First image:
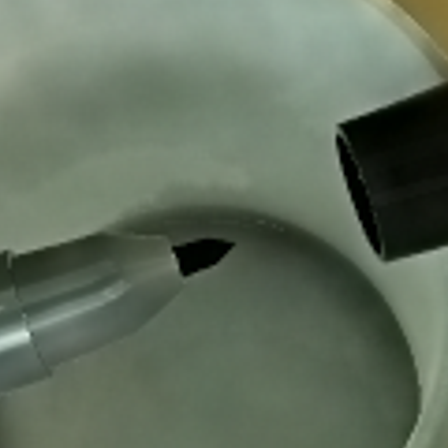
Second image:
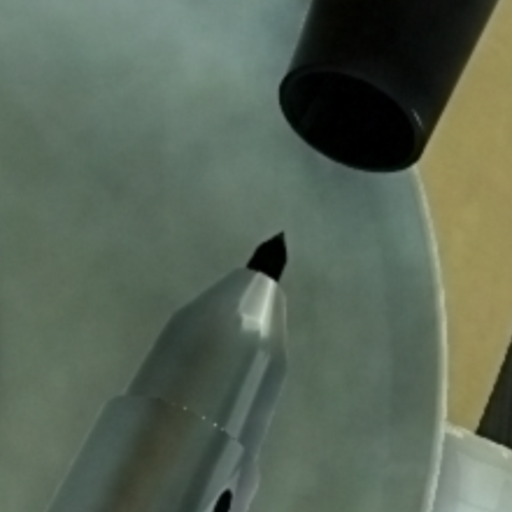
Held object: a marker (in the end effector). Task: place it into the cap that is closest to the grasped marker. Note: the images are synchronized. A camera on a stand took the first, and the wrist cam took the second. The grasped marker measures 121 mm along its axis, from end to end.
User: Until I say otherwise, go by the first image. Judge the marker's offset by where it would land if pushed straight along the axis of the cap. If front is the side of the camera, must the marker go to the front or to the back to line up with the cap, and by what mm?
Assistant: To the front, 2 mm.
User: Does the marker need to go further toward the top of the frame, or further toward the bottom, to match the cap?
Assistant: Further toward the top
